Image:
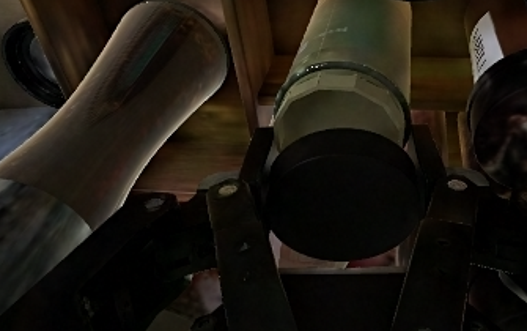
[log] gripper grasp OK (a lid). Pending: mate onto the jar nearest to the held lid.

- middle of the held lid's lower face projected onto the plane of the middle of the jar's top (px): [345, 170]
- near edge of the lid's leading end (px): [354, 127]
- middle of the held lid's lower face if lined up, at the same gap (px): [334, 155]

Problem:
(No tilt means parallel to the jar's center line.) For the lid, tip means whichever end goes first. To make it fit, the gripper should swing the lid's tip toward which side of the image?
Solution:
Right
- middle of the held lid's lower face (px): [342, 186]
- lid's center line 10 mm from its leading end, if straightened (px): [338, 208]
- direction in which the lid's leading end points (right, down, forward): [-0.01, -0.59, 0.81]
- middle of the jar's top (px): [337, 140]

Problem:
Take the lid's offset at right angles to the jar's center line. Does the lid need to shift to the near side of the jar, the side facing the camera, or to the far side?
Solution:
near

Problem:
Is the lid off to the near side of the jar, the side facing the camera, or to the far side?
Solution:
far
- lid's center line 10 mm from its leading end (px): [343, 209]
